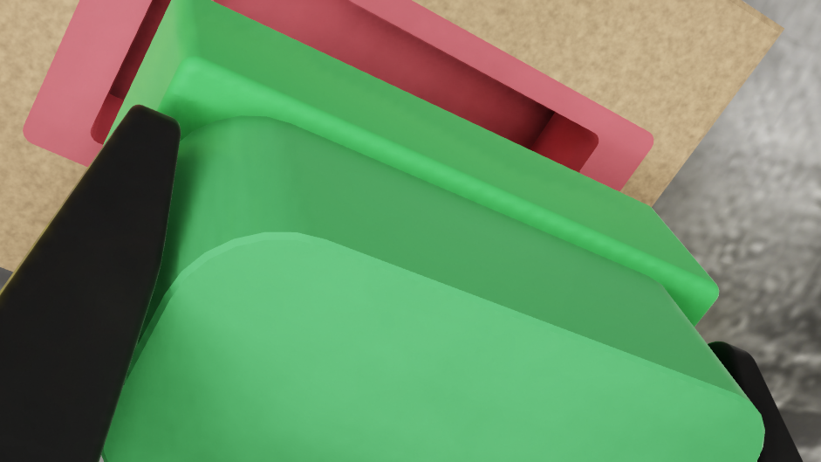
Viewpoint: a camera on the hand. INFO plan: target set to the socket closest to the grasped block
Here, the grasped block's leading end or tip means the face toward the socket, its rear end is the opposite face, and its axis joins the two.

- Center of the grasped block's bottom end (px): (378, 223)
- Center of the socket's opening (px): (356, 137)
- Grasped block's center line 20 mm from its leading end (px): (417, 325)
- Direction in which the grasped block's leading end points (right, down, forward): [-0.23, -0.53, 0.82]
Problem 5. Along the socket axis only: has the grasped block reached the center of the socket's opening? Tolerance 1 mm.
No
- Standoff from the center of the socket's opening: 27.9 mm
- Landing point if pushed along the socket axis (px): (352, 128)
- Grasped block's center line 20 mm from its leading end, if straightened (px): (404, 319)
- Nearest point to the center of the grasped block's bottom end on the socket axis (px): (382, 233)
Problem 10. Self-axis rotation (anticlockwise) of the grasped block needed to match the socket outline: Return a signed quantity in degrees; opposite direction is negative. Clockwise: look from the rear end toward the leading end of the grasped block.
-1
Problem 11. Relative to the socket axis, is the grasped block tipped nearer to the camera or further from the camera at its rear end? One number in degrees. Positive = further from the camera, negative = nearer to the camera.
3
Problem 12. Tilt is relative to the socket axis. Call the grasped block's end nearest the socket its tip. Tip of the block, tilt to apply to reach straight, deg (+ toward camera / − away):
-3°
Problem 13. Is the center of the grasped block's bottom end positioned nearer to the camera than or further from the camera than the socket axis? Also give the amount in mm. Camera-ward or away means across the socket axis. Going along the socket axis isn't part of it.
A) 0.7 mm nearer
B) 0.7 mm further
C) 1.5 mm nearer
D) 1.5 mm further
C
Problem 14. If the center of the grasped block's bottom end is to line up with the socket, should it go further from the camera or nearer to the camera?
Further
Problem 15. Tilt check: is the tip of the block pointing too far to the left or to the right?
left
